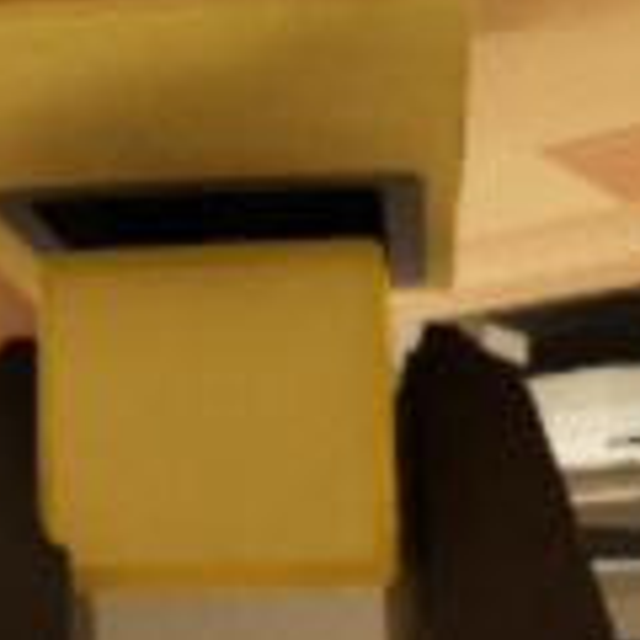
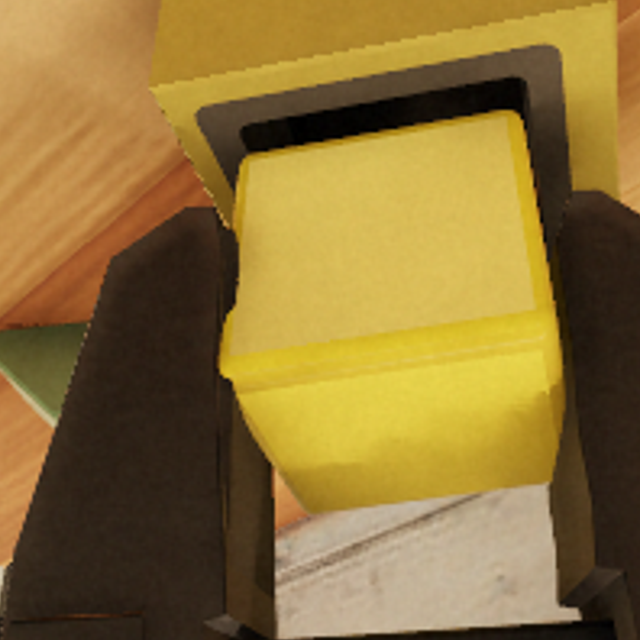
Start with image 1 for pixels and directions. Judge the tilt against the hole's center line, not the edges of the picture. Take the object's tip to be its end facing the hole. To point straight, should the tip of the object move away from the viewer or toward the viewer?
away
